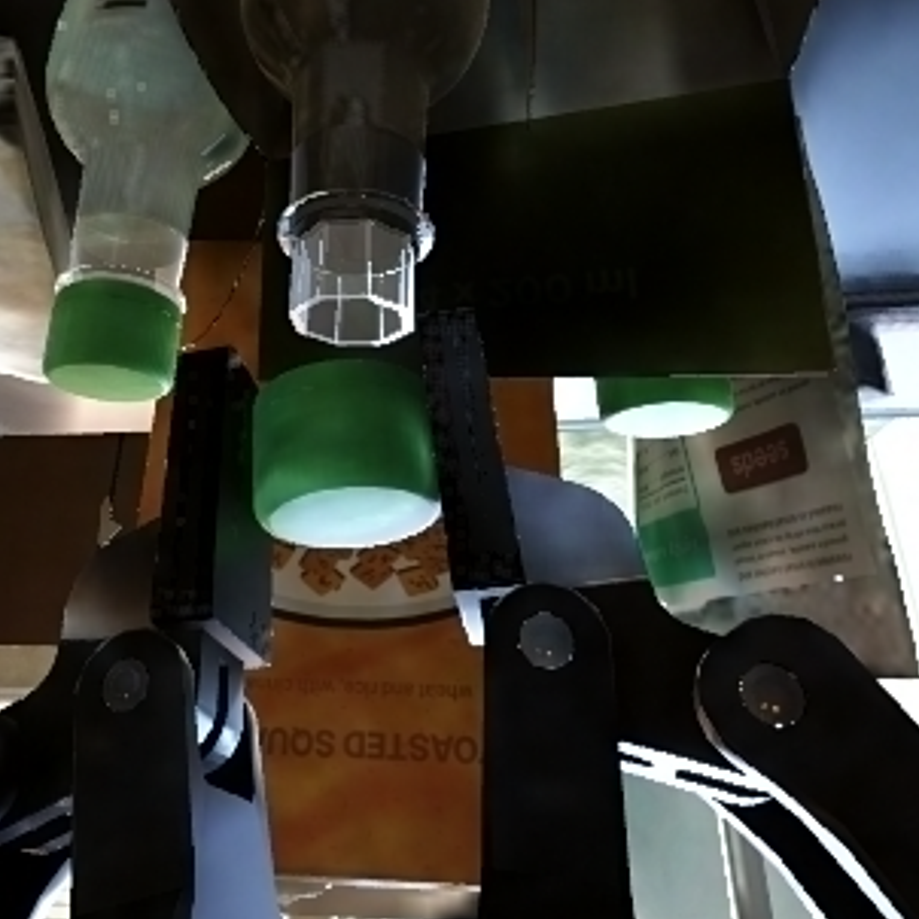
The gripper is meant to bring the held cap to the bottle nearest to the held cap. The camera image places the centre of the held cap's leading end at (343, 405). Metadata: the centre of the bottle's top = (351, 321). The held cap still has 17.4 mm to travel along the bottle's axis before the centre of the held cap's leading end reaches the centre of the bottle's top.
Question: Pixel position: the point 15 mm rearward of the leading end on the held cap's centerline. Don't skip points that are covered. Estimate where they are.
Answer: (350, 505)
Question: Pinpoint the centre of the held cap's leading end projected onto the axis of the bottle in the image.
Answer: (348, 424)
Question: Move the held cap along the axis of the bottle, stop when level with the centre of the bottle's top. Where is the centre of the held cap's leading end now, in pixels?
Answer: (347, 297)
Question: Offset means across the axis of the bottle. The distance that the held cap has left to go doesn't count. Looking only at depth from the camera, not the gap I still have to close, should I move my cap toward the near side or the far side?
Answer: Toward the far side.
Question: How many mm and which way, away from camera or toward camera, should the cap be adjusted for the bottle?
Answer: 8.6 mm away from the camera.
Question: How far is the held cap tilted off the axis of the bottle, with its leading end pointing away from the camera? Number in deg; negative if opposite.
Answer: 9.7
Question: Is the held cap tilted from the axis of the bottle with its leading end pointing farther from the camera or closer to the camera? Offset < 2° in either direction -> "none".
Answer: farther
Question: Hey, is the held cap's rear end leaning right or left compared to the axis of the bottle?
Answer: right
